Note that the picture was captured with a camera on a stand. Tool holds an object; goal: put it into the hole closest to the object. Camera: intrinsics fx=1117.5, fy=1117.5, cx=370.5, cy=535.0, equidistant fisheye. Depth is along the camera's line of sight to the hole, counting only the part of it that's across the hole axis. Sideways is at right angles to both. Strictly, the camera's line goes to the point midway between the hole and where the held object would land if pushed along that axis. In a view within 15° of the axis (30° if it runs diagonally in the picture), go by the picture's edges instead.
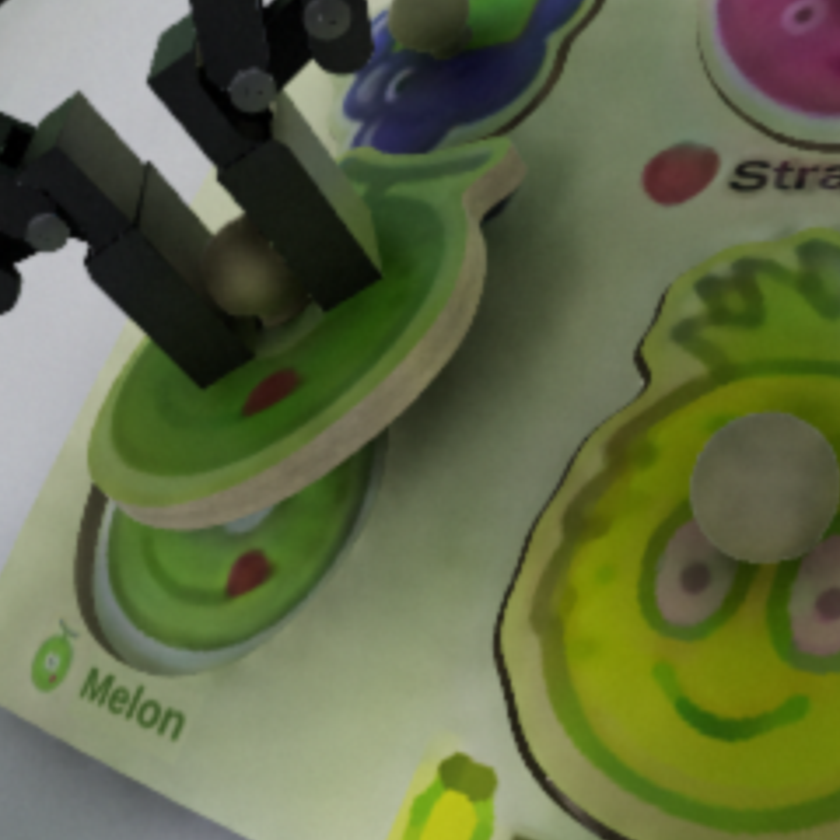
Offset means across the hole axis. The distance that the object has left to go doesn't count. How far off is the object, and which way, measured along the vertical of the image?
18 mm toward the top

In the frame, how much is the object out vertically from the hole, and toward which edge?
18 mm, toward the top edge

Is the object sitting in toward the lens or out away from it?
in

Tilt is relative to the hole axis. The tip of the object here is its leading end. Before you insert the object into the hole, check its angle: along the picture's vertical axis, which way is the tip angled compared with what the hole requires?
Down

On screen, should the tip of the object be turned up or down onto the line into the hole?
up

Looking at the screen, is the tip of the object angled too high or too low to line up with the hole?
Too low

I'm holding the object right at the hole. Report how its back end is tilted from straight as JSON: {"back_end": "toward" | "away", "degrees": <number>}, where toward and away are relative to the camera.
{"back_end": "away", "degrees": 9}
